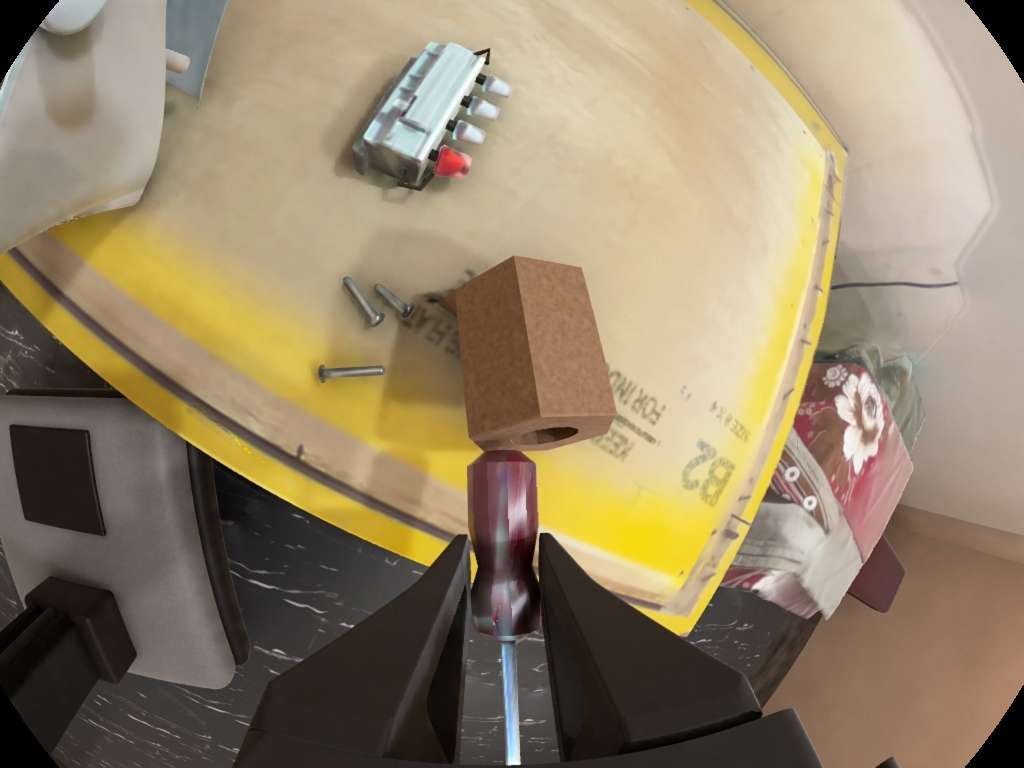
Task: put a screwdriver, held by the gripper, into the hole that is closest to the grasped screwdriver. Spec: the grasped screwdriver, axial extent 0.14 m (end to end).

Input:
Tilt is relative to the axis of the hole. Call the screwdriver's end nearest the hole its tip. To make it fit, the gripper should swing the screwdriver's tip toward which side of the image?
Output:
Left
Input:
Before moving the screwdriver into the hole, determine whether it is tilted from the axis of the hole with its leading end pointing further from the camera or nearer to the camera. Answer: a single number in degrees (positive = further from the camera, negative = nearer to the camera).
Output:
-2
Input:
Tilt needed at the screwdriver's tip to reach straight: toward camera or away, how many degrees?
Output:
Away, 2°
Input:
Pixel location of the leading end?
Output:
(501, 452)
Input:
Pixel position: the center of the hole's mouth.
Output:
(544, 436)
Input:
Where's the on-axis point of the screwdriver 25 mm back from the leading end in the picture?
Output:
(504, 536)
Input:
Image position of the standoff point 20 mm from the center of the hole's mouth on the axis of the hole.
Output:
(554, 500)
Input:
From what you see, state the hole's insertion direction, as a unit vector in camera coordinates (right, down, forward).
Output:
[-0.13, -0.93, 0.35]
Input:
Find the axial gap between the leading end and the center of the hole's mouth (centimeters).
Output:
0.37 cm
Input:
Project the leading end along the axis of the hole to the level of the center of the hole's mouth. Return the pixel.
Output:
(500, 440)
